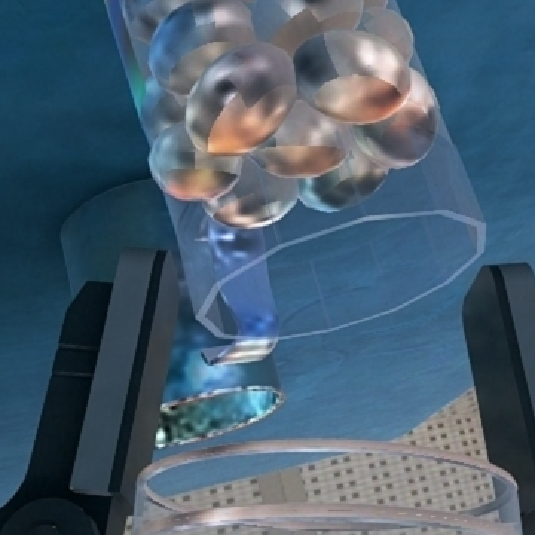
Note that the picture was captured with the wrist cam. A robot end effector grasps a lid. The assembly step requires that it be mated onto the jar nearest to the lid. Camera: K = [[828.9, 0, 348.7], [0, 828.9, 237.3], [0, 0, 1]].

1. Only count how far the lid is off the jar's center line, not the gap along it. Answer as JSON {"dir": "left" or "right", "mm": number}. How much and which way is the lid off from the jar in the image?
{"dir": "left", "mm": 11.5}
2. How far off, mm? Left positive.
11.5 mm
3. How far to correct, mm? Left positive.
-11.5 mm
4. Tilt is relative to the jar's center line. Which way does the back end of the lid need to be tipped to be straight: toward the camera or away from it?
The back end needs to be tipped away from the camera.
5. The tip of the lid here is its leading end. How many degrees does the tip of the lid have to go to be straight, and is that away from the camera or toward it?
7°, toward the camera
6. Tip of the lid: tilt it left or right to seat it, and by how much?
Left by 16°
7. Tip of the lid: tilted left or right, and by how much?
Right by 16°
